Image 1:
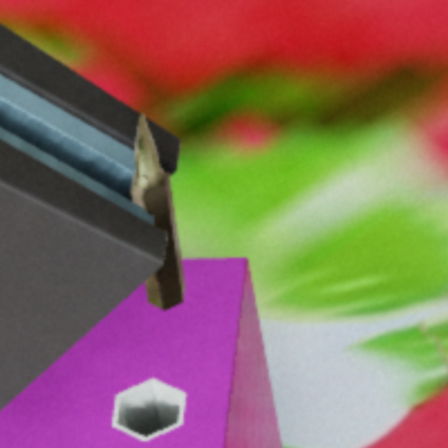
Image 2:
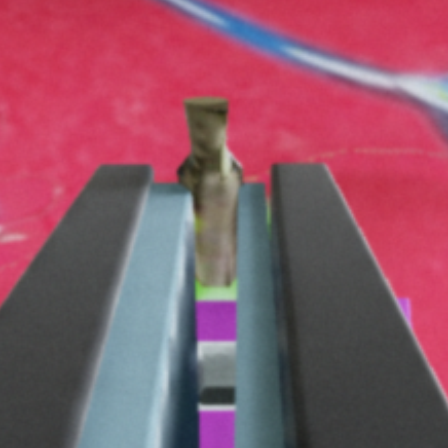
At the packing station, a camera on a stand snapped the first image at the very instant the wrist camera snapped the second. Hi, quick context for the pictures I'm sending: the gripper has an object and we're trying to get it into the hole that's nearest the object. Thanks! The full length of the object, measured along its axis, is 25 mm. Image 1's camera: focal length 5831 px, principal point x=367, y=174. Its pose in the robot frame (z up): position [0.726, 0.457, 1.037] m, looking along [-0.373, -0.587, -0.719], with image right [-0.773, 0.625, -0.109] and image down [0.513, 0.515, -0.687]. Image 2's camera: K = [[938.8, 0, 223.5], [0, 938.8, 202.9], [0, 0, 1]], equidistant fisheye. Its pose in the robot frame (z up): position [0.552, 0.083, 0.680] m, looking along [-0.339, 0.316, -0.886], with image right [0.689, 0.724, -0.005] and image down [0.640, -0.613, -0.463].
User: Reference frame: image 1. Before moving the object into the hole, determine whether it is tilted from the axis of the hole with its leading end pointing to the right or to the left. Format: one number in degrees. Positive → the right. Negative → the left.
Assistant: -2
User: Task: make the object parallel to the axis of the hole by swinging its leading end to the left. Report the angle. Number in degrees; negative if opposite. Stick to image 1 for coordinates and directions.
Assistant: -2
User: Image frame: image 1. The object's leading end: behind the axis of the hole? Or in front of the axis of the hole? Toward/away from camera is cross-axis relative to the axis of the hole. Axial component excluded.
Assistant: in front
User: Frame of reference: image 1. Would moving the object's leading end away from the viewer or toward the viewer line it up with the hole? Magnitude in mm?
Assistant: away, 0.9 mm
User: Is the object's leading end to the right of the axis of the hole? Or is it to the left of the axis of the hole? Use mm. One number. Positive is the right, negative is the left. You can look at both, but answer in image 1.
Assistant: 4.1
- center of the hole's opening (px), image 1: x=149, y=409
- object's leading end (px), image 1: x=167, y=296
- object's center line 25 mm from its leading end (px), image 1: x=141, y=122
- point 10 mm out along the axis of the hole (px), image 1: x=135, y=345
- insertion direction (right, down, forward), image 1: [0.11, 0.69, 0.72]
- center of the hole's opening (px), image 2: x=219, y=375
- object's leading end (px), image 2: x=216, y=269
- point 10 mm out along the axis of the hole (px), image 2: x=218, y=343
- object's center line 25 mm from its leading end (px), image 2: x=205, y=100
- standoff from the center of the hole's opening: 17.3 mm
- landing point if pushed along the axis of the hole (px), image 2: x=218, y=336
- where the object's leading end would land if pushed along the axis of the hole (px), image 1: x=189, y=408
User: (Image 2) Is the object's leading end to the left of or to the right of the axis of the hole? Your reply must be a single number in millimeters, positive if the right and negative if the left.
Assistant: 0.0
